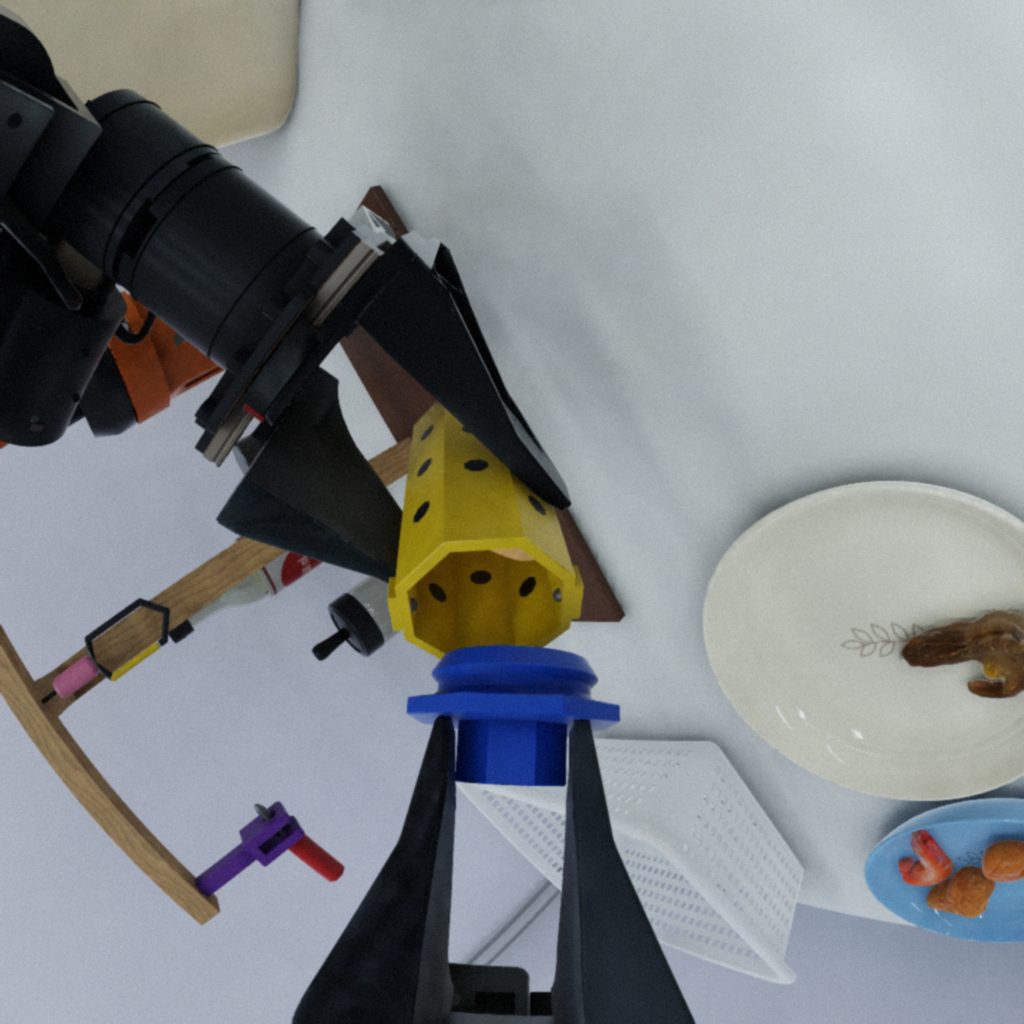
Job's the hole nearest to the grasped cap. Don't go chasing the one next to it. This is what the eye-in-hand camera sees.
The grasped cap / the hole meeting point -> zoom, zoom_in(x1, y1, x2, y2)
zoom_in(310, 480, 660, 830)
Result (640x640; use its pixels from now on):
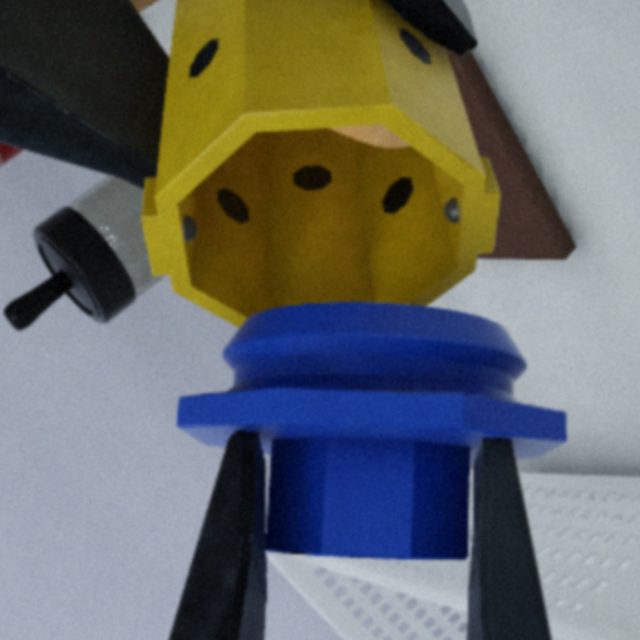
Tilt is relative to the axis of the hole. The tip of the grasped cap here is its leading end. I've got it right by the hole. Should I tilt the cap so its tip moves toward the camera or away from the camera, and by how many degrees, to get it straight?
Tip away from the camera, 28°
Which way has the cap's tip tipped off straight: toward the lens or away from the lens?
Toward the lens, by 28°.
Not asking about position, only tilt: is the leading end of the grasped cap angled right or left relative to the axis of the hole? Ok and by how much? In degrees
Right, 10 deg
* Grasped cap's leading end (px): (375, 334)
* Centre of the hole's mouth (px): (323, 239)
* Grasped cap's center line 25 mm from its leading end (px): (367, 525)
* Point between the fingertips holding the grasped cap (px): (372, 474)
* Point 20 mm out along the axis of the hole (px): (335, 345)
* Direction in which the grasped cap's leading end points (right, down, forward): [0.04, -0.88, 0.48]
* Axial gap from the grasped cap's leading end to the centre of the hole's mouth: 19 mm
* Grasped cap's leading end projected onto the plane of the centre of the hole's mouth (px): (361, 235)
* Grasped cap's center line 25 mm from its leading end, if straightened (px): (400, 498)
